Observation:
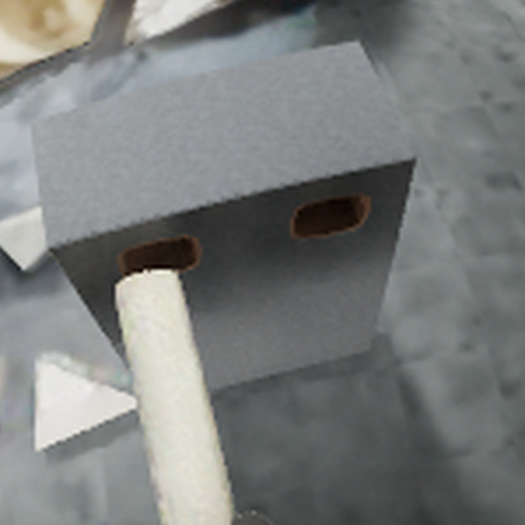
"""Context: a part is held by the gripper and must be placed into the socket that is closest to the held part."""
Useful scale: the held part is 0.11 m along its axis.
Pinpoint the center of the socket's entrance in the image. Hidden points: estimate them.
x=159, y=259

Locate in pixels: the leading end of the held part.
x=146, y=281

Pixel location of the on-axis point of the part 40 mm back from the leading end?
x=195, y=506

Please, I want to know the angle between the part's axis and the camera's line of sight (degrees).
59 degrees

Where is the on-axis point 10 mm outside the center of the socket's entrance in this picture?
x=170, y=306

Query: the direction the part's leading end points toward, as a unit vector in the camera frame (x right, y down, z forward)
[-0.20, -0.92, 0.33]

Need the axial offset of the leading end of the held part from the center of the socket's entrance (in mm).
6.3 mm

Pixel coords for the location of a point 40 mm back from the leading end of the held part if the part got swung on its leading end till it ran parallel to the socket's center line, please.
x=195, y=508

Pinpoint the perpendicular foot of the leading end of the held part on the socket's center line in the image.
x=166, y=288

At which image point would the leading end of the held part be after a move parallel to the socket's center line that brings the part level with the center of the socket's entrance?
x=139, y=251

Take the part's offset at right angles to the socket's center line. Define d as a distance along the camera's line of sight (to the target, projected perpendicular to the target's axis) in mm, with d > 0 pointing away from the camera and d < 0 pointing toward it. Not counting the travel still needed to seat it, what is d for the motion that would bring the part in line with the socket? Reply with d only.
4.1
